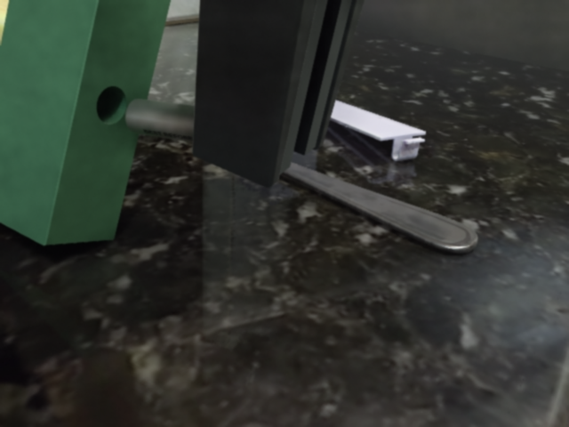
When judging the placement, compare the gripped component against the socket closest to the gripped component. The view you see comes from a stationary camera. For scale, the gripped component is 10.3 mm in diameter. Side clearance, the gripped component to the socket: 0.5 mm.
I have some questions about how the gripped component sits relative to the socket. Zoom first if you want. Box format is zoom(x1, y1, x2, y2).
zoom(100, 30, 240, 170)
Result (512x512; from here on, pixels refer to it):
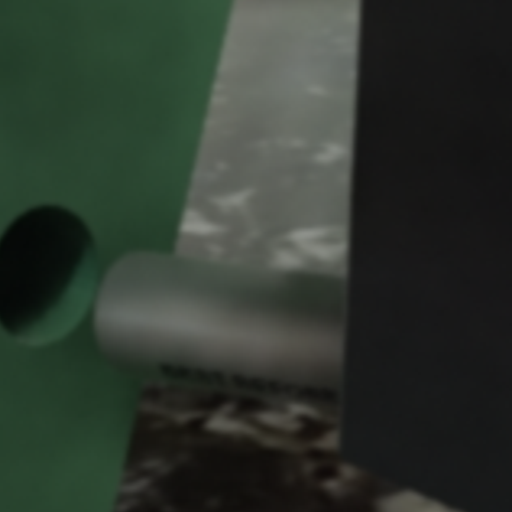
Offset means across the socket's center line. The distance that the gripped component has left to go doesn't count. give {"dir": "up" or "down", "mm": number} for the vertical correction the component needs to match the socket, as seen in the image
{"dir": "up", "mm": 0.8}
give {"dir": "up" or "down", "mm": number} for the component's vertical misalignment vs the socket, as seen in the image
{"dir": "down", "mm": 0.8}
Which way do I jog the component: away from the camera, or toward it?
toward
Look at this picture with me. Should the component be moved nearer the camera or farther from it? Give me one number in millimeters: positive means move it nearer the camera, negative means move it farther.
+5.0 mm
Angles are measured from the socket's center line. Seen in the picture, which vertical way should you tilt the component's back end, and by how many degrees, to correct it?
Down, 8°
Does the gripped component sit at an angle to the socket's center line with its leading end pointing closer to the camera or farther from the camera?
Closer
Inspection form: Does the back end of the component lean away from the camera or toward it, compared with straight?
The back end leans 5° away from the camera.
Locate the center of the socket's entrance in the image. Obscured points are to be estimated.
[45, 275]
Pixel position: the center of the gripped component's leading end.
[130, 313]
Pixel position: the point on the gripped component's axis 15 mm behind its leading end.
[282, 335]
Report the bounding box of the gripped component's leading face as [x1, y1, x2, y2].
[87, 249, 170, 376]
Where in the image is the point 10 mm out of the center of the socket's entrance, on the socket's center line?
[134, 304]
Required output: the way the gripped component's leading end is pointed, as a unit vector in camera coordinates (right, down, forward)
[-0.91, -0.19, 0.36]
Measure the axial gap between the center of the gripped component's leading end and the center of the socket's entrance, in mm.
5.0
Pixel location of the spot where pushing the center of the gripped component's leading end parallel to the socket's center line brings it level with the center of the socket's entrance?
[86, 299]
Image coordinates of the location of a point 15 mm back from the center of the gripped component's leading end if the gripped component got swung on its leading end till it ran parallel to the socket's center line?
[267, 358]
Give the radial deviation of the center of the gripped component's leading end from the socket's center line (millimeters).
5.0
